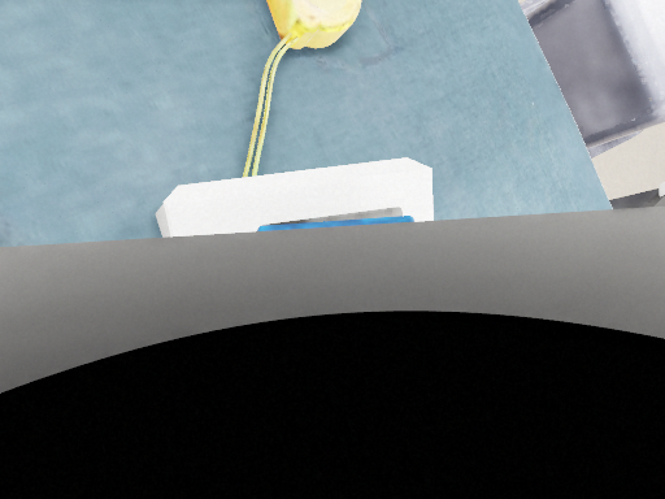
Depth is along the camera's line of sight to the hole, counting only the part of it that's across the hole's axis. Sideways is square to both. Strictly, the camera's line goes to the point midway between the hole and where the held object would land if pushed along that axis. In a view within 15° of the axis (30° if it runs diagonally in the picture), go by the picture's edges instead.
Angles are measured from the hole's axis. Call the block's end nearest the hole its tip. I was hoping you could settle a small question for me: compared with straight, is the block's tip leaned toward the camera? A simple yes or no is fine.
Yes

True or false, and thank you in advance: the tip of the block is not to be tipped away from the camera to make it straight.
False

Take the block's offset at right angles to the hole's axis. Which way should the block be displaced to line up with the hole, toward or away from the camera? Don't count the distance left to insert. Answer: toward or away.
away

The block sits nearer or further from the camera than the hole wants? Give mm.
Nearer, 3.3 mm.

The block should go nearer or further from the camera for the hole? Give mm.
Further, 3.3 mm.

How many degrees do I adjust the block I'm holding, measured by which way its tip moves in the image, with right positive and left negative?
-12°

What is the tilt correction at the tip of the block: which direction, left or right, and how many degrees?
Left, 12°

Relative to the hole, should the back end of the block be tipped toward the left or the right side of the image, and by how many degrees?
Toward the right side, 12 degrees
